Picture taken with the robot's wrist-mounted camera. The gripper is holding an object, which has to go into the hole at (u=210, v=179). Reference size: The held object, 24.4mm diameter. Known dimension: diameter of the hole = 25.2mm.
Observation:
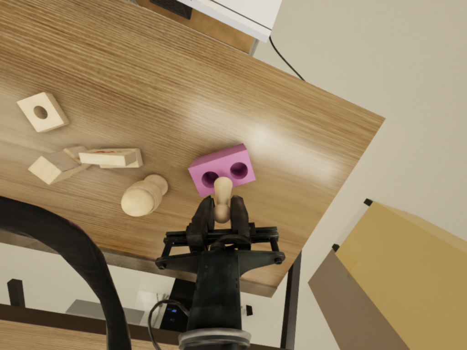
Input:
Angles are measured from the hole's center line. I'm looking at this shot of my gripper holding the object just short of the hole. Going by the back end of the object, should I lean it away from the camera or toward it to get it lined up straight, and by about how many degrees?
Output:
Toward the camera, 13.6°
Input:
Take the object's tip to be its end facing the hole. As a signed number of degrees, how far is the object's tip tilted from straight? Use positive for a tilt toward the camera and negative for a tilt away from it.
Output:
+13.6°
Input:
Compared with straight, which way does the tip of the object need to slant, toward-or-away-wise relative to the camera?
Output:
Away from the camera
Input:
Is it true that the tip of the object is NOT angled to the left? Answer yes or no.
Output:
no
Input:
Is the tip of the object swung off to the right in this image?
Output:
No.
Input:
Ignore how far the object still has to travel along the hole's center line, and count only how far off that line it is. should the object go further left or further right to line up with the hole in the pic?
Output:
further left
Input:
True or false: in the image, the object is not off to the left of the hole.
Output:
True
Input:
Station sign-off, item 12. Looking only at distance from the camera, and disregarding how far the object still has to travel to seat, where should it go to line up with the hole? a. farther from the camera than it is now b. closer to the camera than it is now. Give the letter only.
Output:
a
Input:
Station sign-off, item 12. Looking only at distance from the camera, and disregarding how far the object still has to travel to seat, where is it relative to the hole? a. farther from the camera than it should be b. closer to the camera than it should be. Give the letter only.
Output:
b
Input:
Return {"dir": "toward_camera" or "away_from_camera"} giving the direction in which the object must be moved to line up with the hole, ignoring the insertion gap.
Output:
{"dir": "away_from_camera"}
